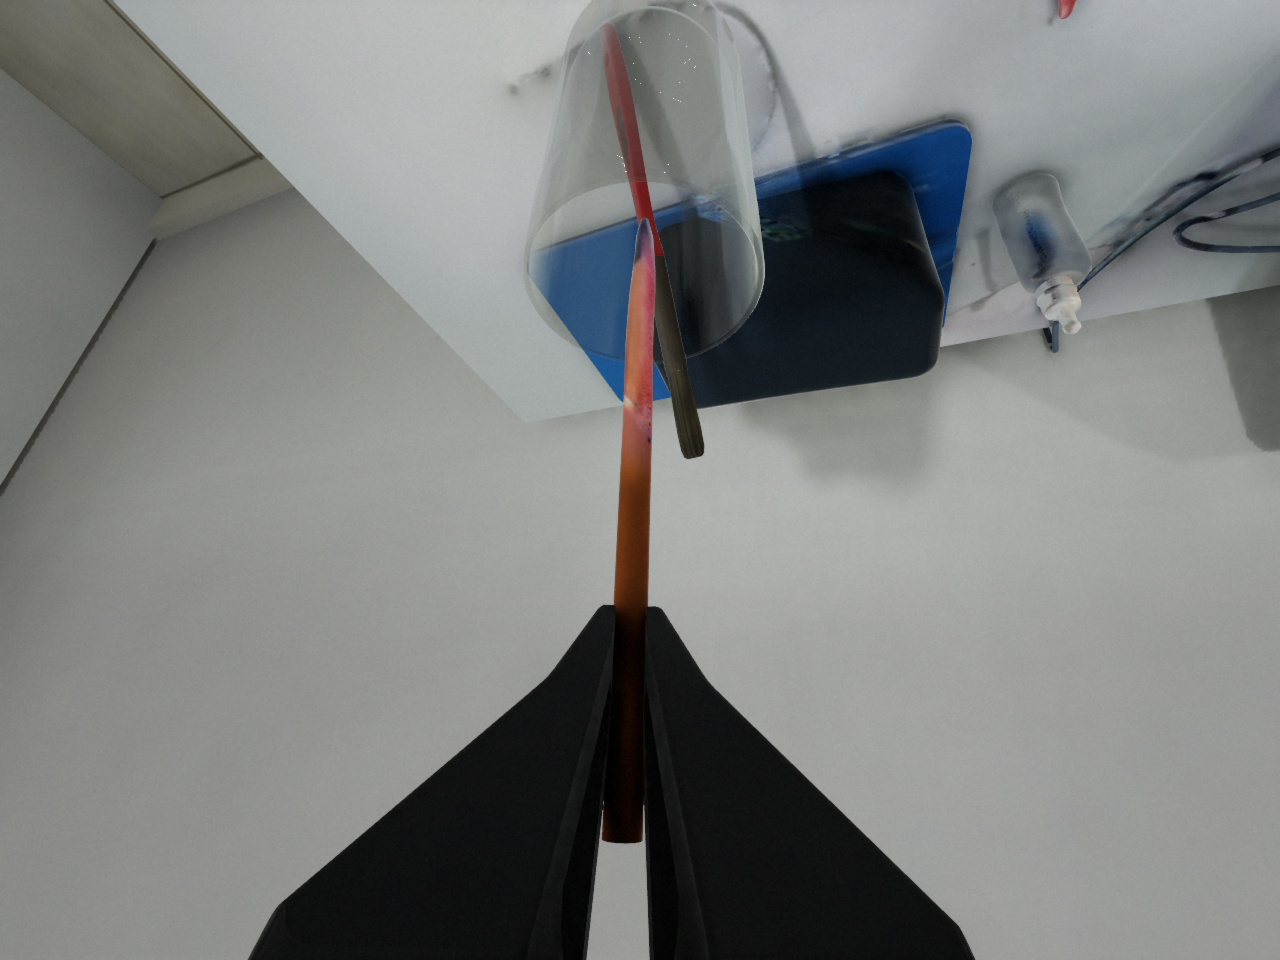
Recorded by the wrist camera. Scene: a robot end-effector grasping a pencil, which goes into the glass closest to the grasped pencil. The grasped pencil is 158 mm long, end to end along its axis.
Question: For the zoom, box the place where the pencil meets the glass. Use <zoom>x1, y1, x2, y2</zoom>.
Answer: <zoom>310, 0, 900, 590</zoom>
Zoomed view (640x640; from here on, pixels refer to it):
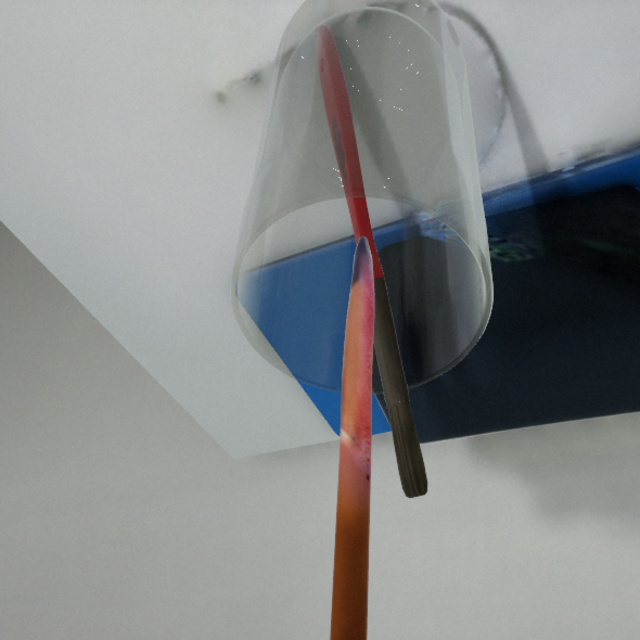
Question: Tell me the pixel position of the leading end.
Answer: [363, 238]
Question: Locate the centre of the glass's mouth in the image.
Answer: [361, 313]
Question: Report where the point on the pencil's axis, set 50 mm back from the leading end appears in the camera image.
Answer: [357, 383]
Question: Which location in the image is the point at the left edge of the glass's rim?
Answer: [238, 308]
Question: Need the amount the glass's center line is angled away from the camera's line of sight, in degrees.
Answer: 44.0°
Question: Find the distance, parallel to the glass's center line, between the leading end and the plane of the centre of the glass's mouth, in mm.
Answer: 0.3 mm
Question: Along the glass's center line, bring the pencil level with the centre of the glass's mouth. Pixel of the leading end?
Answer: [363, 237]
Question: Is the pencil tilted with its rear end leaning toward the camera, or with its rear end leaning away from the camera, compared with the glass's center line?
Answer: Away
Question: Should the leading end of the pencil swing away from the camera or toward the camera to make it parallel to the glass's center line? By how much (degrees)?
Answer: Away, 1.5°
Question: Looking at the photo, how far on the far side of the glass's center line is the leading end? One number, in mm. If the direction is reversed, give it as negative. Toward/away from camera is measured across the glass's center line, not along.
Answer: -27.7
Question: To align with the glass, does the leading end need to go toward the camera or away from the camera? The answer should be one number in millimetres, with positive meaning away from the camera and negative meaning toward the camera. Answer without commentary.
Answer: +27.7
